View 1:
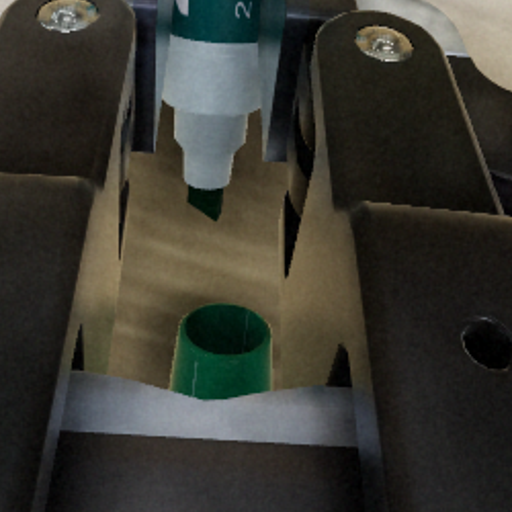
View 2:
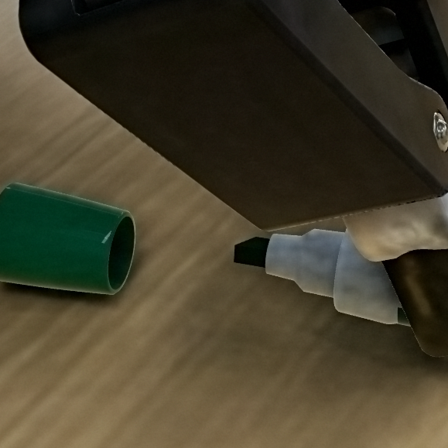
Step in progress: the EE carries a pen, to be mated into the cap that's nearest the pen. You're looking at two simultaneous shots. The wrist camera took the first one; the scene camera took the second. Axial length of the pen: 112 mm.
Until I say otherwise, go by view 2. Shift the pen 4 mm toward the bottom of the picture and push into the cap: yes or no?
Yes. It's already straight, so go ahead.
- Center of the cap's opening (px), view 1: x=225, y=328
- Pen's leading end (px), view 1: x=210, y=216
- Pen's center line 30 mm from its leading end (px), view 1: x=224, y=32
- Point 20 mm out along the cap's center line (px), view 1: x=233, y=214
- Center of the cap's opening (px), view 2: x=121, y=253
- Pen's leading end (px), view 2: x=236, y=250
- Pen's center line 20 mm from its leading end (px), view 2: x=347, y=269
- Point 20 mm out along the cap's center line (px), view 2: x=226, y=272
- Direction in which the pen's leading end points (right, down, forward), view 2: [-0.93, -0.16, 0.33]
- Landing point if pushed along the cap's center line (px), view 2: x=128, y=230
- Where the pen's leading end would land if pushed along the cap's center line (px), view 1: x=201, y=335
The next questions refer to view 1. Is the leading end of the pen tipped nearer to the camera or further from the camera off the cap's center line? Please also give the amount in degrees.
Further, 1 degree
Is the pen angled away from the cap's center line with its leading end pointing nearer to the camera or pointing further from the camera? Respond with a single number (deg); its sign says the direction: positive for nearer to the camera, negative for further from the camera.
-1
